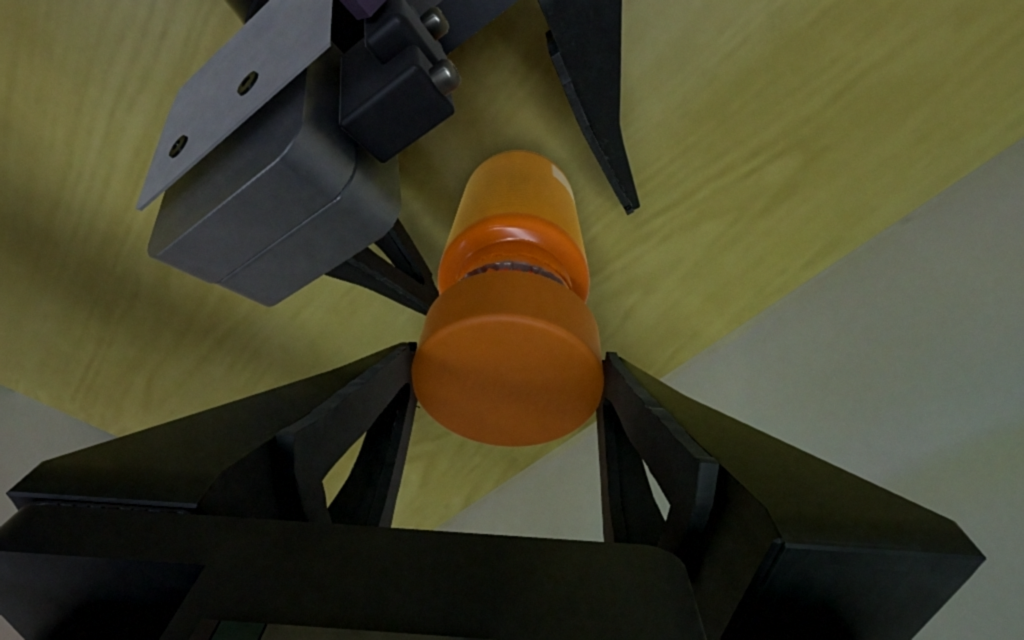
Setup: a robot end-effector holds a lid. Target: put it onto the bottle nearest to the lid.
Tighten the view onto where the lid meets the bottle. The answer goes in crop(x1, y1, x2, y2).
crop(400, 230, 650, 480)
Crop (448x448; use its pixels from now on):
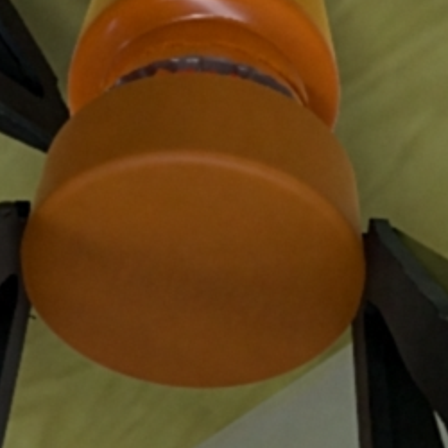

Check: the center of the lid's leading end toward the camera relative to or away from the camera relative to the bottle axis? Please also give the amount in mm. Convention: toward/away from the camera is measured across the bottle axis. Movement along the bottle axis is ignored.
0 mm

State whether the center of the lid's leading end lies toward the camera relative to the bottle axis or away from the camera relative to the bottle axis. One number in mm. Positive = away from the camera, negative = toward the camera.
0

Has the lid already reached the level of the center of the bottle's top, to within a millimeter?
no
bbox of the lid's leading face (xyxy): [42, 72, 356, 305]
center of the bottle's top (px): (198, 163)
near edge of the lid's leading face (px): (206, 71)
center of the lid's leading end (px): (198, 202)
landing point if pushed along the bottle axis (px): (200, 164)
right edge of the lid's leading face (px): (354, 213)

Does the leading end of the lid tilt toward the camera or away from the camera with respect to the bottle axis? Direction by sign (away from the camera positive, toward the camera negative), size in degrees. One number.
-5

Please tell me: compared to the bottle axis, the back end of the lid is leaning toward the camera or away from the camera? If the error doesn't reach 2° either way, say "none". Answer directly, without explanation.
away
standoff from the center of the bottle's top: 10 mm
